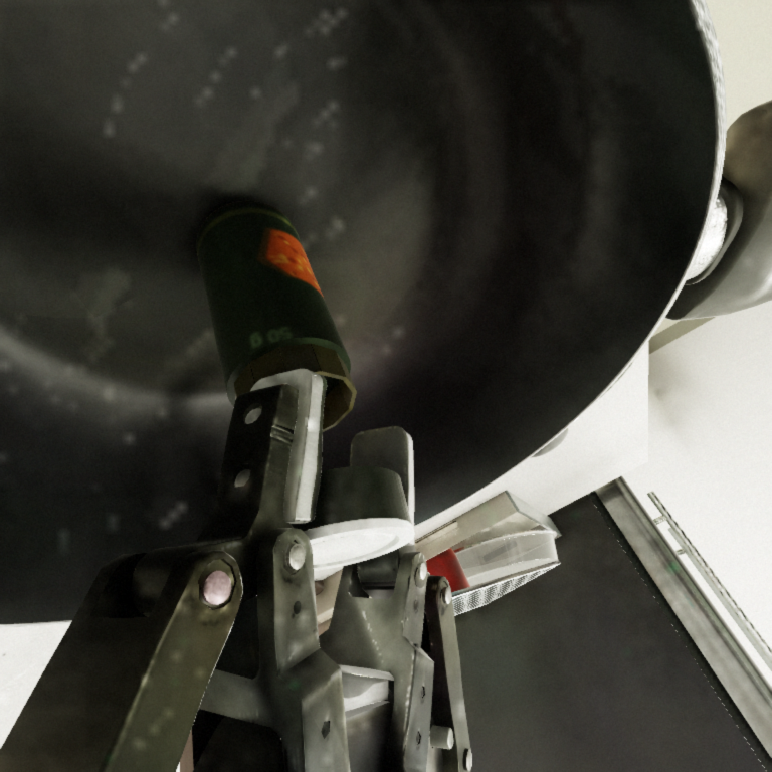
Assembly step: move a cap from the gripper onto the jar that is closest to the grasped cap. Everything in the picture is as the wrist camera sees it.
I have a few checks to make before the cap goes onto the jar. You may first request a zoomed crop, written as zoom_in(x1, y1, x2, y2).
zoom_in(100, 320, 430, 650)
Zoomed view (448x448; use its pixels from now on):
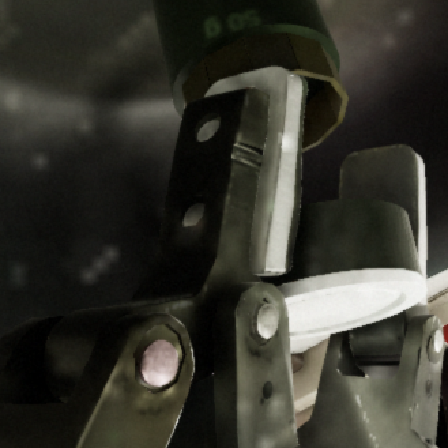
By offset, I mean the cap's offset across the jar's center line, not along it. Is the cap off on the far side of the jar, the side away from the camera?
Yes
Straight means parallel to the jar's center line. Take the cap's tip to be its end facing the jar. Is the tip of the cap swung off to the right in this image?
Yes.
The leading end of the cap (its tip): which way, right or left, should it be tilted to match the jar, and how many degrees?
Left, 7°
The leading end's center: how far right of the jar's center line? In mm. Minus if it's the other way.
1
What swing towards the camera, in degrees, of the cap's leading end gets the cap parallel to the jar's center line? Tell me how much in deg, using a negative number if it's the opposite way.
-3
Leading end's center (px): (313, 241)
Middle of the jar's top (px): (273, 123)
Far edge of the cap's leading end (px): (322, 268)
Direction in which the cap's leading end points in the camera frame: [-0.23, -0.82, 0.52]
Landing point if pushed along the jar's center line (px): (277, 128)
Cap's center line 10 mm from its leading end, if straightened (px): (328, 287)
